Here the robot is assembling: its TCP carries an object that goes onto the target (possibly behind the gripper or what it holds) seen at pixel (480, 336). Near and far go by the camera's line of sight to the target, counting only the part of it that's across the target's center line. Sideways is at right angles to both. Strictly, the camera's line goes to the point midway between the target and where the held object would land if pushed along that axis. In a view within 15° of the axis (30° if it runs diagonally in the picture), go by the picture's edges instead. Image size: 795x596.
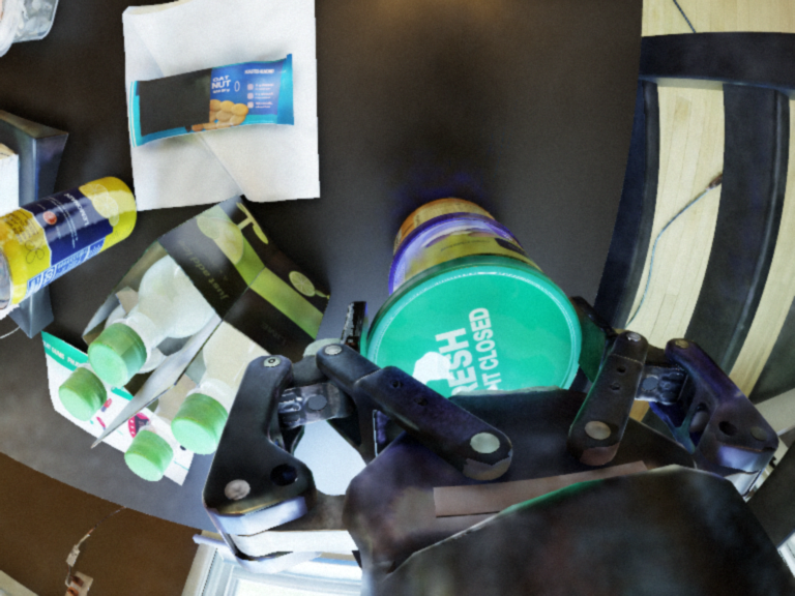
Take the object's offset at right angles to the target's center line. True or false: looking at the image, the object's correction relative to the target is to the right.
True
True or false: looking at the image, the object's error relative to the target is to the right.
False
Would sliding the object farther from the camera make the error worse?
No
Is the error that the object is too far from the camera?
No
